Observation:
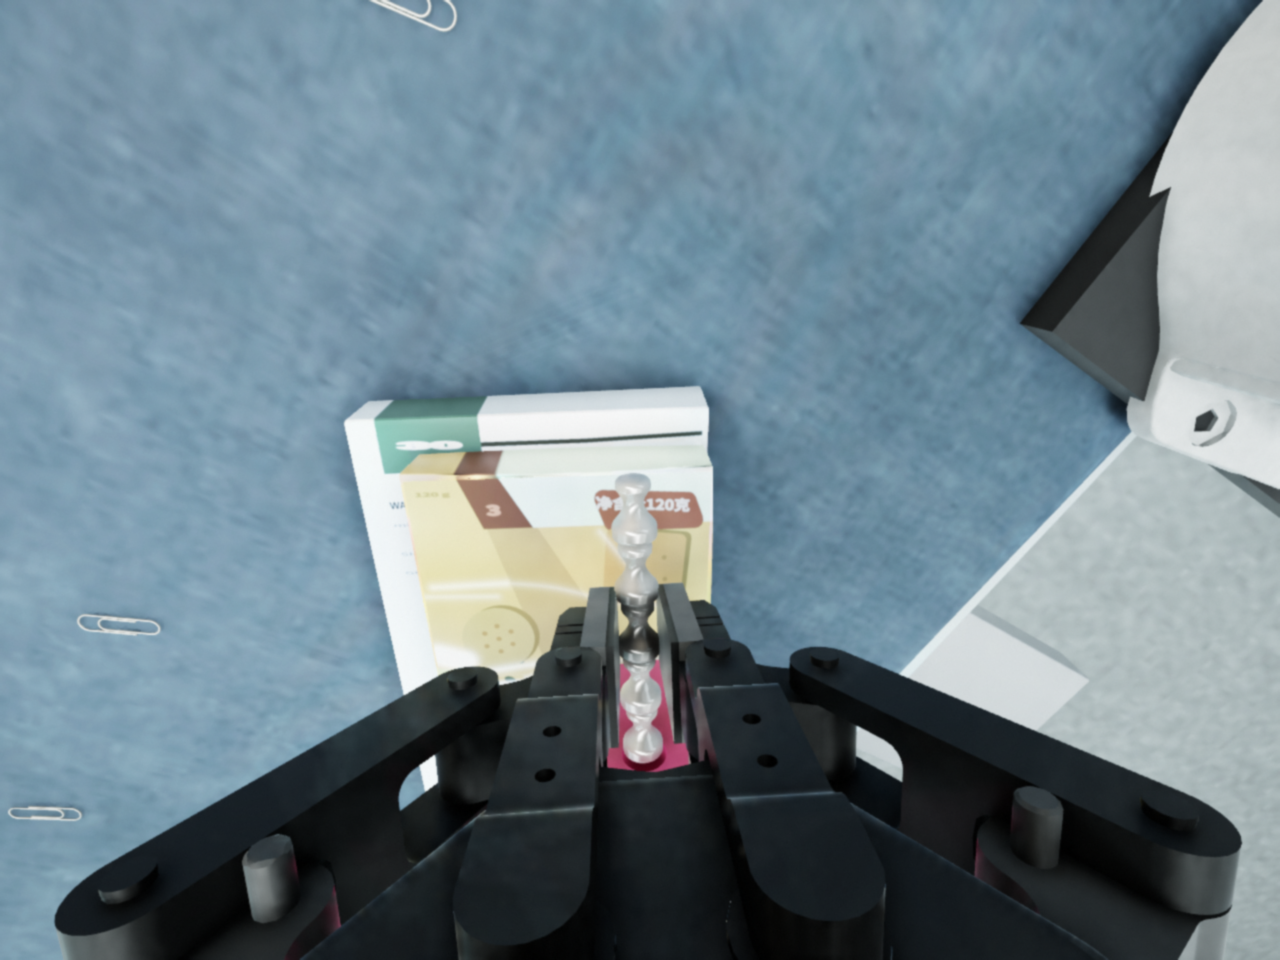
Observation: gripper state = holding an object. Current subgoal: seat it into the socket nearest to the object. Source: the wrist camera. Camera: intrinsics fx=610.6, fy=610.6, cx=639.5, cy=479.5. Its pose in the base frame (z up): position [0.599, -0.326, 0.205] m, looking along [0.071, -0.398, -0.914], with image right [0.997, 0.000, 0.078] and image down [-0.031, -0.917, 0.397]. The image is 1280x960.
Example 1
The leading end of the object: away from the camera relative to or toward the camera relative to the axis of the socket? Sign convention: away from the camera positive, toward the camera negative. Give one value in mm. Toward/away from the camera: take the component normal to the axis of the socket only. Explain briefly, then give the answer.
Leading end at (643, 749), socket at (644, 752)
Gap along the axis ≈ 0.8 mm
Pushed straight in, it lands at (643, 752)
Its miss has a component of 0.7 px away from the camera
Scale that way ≈ 2.94 px/mm
Offset = 0.7 / 2.94 = 0.2 mm
So: +0.2

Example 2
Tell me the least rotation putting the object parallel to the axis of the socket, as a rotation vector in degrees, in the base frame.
[4, 0, 0]

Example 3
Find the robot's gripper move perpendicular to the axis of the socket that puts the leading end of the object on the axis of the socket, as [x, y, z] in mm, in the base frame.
[0.2, 0.0, 0.3]

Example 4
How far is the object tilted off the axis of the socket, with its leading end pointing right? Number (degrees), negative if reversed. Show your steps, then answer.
Leading end at (643, 749)
50 mm back along its center line: (637, 590)
If it were straight, that would be at (637, 597)
The difference has a component of 0.6 px left
At about 4.09 px/mm, that's 0.6 / 4.09 = 0.1 mm
Its tail end leans asin(0.1 / 50) = 0° that way
So: 0

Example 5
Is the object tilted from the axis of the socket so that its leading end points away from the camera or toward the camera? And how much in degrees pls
toward, 4°

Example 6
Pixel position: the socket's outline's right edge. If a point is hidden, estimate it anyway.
(666, 751)

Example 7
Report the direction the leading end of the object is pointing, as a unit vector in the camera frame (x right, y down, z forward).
[0.03, 0.94, 0.34]

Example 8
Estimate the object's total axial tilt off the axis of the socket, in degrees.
4°
